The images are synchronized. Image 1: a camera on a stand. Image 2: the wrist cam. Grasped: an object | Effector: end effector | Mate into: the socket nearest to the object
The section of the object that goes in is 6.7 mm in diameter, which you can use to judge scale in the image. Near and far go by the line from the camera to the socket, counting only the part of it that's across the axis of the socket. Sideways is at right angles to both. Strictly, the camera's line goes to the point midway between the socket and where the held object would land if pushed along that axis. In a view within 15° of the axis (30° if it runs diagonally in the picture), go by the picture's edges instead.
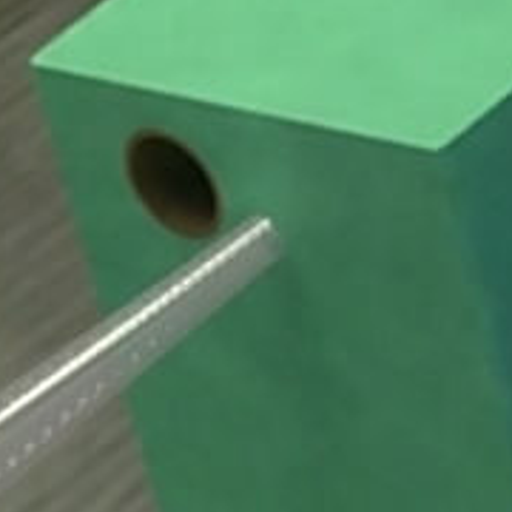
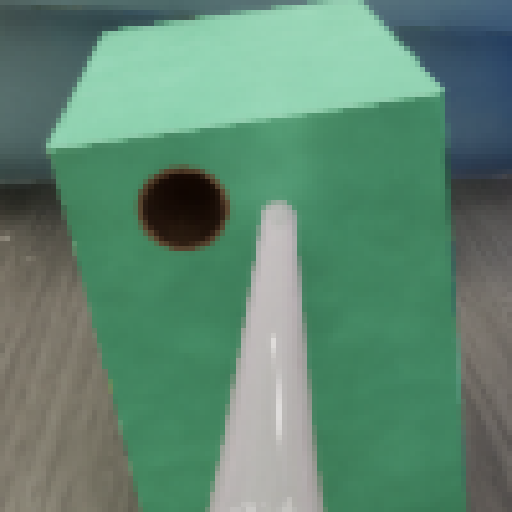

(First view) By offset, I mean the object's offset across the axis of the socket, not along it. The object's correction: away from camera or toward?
Away from the camera.
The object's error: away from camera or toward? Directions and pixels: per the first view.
Toward the camera.
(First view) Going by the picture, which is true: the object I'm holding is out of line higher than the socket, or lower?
lower
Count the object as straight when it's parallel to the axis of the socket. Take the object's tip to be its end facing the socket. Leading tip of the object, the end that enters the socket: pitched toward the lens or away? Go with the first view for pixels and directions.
Toward the lens
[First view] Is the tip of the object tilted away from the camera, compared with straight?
No
